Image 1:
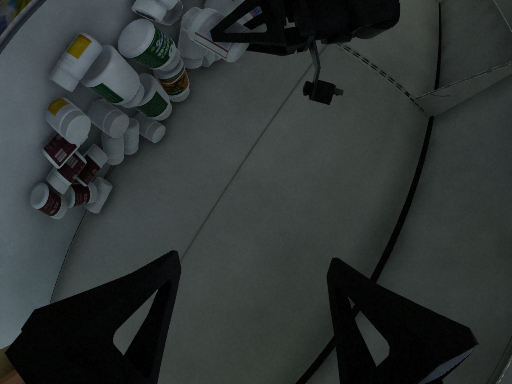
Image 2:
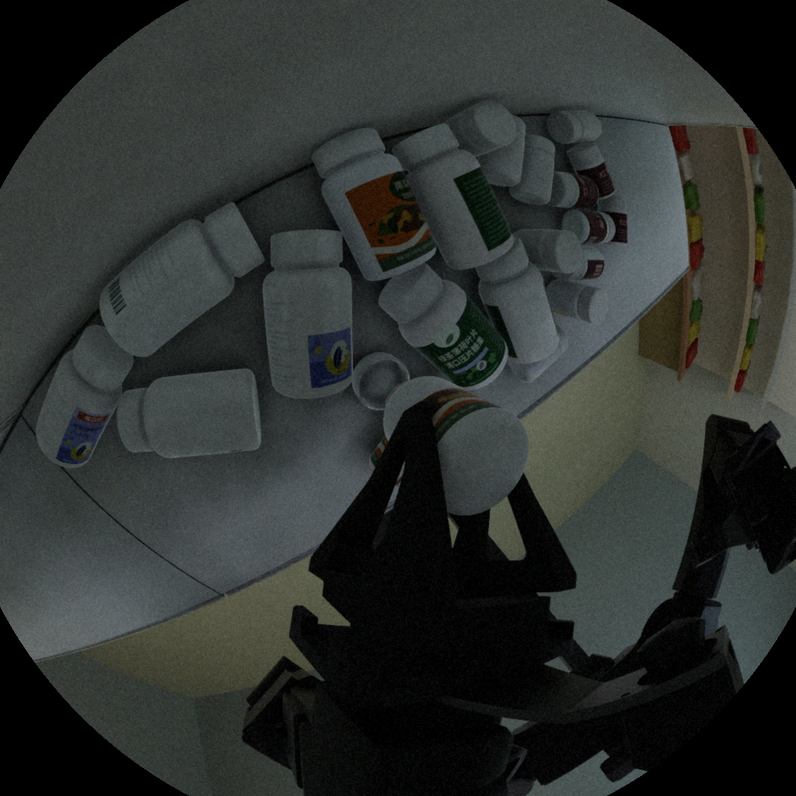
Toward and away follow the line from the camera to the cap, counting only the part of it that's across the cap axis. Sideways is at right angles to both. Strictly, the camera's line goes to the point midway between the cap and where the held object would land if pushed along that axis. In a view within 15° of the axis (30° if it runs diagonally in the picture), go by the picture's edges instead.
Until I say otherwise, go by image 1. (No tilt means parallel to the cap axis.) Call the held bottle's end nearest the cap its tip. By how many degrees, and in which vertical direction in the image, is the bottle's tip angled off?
7° up
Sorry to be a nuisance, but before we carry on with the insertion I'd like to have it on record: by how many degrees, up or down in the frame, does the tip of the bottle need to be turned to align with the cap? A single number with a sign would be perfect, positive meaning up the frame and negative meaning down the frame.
-7°
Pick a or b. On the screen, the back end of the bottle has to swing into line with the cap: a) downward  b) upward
b
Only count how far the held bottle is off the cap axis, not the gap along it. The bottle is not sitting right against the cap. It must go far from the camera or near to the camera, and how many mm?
Far from the camera, by 4.8 mm.
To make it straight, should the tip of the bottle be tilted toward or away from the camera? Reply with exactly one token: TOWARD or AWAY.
AWAY
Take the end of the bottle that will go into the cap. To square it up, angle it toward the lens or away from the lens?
Away from the lens
